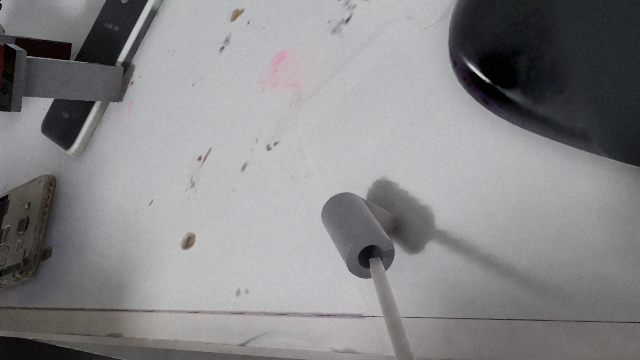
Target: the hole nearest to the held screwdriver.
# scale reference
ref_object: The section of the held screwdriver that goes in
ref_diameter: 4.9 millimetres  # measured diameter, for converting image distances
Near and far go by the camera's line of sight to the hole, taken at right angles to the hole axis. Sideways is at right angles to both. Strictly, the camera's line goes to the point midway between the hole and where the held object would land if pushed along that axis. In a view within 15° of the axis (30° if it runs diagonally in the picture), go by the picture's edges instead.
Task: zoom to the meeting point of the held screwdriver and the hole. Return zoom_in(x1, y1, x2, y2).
zoom_in(320, 210, 430, 320)
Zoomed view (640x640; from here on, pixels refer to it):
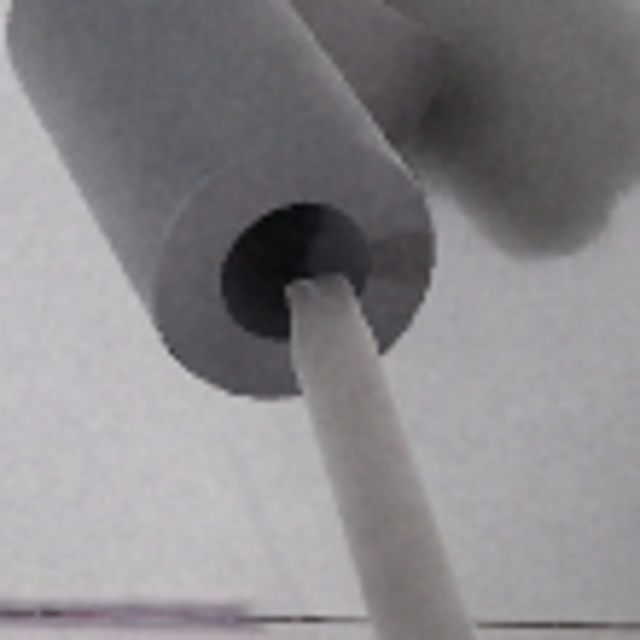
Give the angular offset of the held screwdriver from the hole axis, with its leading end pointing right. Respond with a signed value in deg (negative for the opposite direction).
6
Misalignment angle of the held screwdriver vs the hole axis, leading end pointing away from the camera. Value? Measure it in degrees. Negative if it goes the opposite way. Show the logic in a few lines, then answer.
If it were straight, the held screwdriver would be seen about 35° from end-on
It's seen about 22° from end-on
Its back end leans 35 - 22 = 13° towards the camera, so its leading end points away from the camera
Answer: 13
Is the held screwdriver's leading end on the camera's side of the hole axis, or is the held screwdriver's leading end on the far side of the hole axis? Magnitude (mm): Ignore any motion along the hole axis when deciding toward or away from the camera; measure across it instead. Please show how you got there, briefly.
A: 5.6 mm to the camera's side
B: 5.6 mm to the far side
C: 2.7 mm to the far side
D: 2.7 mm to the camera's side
Leading end at (311, 282), hole at (295, 272)
Gap along the axis ≈ 5.7 mm
Pushed straight in, it lands at (282, 236)
Its miss has a component of 37.0 px towards the camera
Scale that way ≈ 13.53 px/mm
Offset = 37.0 / 13.53 = 2.7 mm
Answer: D
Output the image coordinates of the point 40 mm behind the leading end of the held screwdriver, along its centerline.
(402, 567)
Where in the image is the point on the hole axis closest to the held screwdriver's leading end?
(325, 318)
